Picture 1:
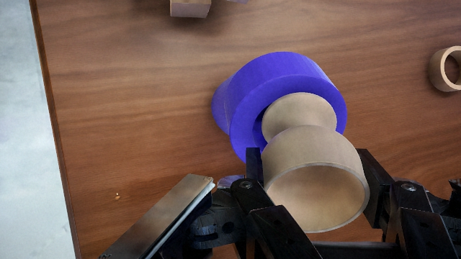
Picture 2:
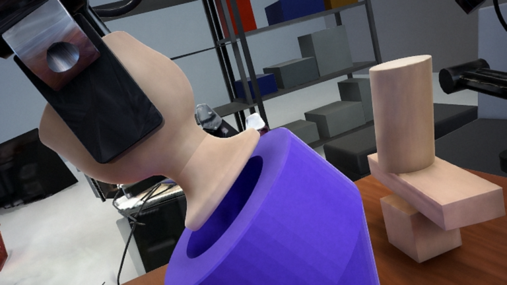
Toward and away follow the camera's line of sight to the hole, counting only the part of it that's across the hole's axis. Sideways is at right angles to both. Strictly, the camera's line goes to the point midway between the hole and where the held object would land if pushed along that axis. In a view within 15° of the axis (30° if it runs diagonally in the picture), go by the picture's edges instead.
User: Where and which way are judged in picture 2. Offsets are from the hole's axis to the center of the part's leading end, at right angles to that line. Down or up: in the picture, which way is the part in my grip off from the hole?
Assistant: up
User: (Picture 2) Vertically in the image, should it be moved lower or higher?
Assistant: Lower
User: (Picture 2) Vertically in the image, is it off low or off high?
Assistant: High
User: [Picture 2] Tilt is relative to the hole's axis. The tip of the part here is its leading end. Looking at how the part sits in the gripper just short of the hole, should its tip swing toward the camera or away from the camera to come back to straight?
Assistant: Its tip should swing 9° away from the camera.
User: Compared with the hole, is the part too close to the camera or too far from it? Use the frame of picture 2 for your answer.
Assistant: Too close
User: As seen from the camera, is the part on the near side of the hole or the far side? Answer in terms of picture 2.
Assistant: near
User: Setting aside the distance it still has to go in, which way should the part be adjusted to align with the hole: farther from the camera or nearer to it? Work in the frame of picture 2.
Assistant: Farther
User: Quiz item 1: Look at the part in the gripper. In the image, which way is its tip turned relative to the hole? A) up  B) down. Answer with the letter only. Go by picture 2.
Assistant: A
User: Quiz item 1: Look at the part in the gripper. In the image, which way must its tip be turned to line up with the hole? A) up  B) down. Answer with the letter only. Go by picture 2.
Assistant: B
